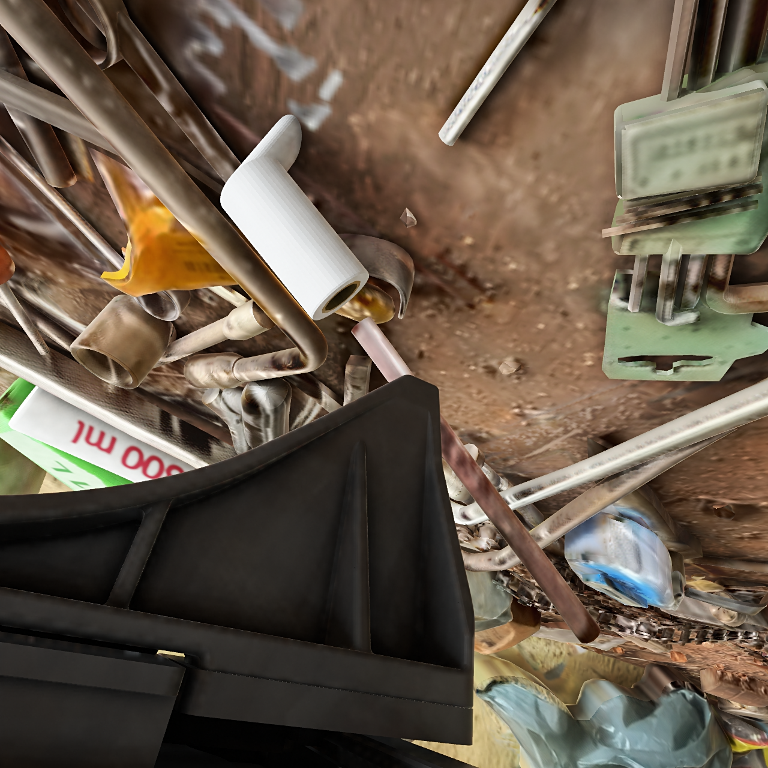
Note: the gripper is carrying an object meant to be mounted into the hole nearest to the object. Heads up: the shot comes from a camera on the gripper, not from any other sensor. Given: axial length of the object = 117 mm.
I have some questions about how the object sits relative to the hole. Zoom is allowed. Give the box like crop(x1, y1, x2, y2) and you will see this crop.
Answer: crop(290, 250, 440, 400)
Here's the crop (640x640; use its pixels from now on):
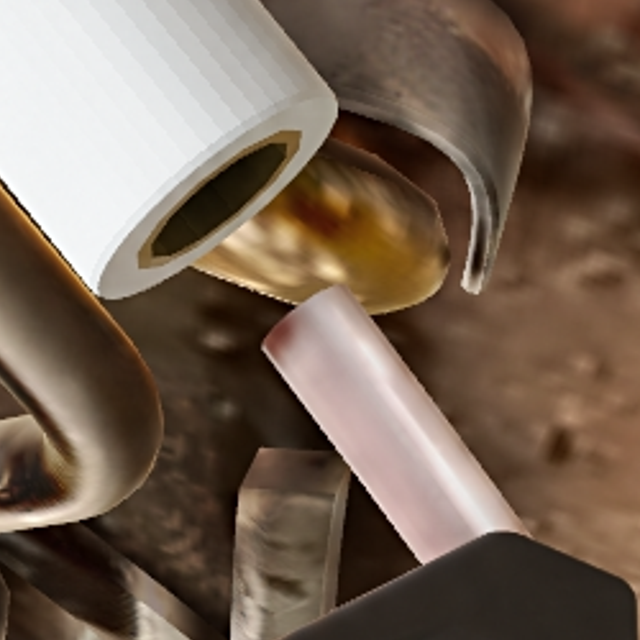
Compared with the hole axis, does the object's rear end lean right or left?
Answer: left
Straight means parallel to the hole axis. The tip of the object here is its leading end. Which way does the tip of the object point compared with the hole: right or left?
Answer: Right
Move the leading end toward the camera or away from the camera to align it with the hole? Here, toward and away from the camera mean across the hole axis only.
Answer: toward
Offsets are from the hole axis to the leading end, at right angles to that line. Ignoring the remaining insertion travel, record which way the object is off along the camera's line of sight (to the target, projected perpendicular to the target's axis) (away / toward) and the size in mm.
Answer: Away, 3 mm
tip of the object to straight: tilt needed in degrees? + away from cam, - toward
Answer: -3°
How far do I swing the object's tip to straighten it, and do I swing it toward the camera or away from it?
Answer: 3°, toward the camera
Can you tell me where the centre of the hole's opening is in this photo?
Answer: (219, 200)
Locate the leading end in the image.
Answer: (303, 316)
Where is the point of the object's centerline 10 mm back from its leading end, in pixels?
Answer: (382, 422)
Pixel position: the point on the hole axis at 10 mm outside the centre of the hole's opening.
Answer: (304, 305)
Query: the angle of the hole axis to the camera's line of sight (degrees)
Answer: 76
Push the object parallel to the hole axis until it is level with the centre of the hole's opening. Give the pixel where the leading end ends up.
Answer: (220, 212)
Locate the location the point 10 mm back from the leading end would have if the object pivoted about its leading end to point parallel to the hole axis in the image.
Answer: (387, 419)
